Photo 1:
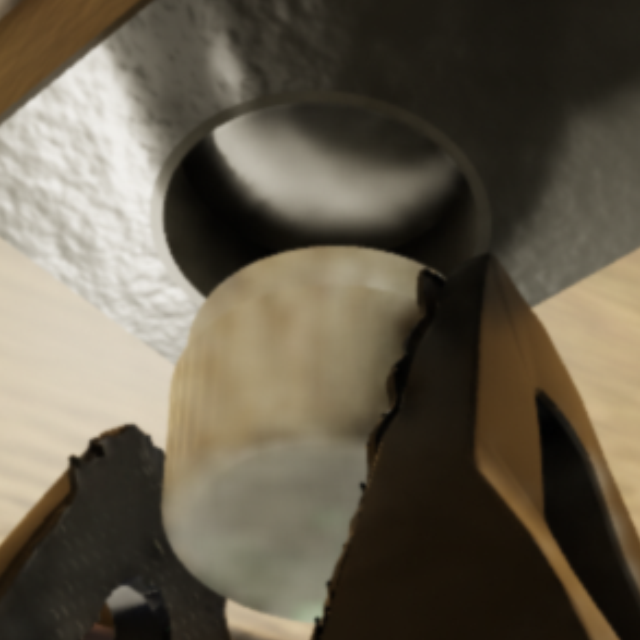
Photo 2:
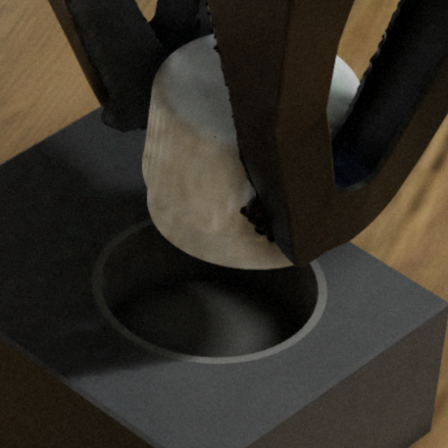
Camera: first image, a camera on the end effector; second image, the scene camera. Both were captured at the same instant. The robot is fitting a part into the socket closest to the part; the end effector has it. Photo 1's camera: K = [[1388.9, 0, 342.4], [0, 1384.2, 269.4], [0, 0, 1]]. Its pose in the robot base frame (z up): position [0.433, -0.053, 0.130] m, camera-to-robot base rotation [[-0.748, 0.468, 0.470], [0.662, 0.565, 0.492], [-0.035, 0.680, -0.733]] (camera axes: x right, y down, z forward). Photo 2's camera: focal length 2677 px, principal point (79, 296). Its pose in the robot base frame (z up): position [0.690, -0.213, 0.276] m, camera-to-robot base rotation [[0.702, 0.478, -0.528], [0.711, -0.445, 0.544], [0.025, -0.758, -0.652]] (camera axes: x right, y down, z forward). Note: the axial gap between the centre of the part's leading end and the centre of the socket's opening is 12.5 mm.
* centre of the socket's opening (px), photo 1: (320, 229)
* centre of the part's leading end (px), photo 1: (339, 355)
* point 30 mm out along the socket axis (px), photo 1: (303, 463)
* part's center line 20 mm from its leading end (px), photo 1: (332, 524)
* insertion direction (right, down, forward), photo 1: [0.03, -0.68, 0.73]
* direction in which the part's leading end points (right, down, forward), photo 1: [0.03, -0.68, 0.73]
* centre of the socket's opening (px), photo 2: (209, 284)
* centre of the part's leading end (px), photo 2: (248, 206)
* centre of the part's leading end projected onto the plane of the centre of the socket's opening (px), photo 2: (242, 273)
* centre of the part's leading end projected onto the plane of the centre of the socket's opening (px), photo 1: (343, 267)

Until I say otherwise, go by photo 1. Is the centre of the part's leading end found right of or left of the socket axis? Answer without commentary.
right

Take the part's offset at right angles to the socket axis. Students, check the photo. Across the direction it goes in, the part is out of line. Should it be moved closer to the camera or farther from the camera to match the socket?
Closer

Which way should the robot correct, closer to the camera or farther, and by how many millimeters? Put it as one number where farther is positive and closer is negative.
-4.9 mm

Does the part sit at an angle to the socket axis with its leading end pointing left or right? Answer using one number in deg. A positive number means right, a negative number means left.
-0.6

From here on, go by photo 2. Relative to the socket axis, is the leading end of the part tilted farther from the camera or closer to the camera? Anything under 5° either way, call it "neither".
neither

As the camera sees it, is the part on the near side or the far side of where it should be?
the far side
